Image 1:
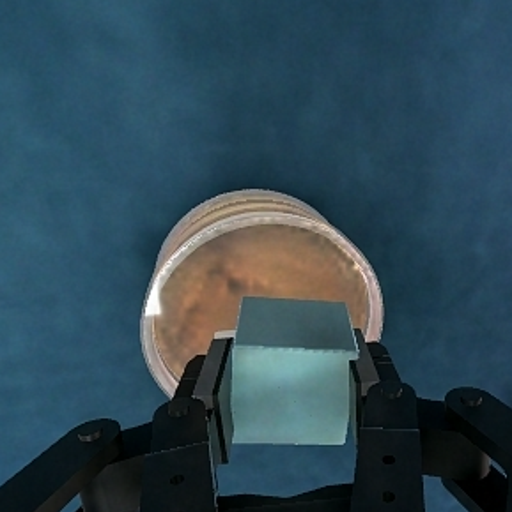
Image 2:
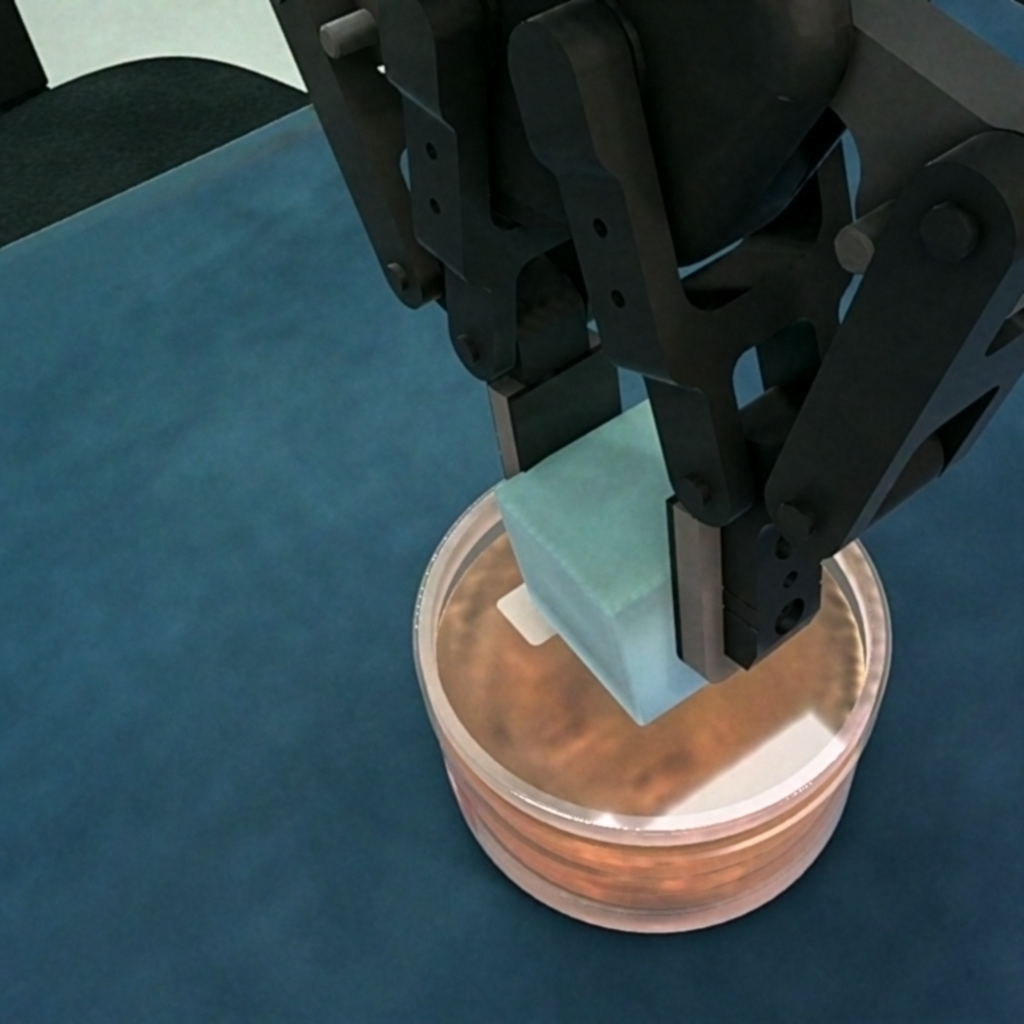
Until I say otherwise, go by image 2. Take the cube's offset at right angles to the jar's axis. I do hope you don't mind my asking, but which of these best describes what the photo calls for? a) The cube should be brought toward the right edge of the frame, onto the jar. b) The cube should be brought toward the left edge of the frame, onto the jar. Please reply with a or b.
b
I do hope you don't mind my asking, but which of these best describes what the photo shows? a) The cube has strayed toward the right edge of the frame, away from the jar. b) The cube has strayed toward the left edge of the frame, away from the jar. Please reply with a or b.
a
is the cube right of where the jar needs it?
yes
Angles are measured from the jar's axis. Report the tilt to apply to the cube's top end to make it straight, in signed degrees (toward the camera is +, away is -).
+5°
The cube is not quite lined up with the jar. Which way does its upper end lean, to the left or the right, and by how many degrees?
To the left, 9°
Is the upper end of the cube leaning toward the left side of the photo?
Yes
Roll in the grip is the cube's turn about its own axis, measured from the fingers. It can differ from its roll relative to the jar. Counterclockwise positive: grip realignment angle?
+8°
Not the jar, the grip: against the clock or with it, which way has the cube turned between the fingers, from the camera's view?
with
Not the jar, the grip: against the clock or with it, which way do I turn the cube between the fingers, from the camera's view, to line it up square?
against
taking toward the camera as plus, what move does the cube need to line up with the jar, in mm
-4.9 mm
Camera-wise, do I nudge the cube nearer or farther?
farther
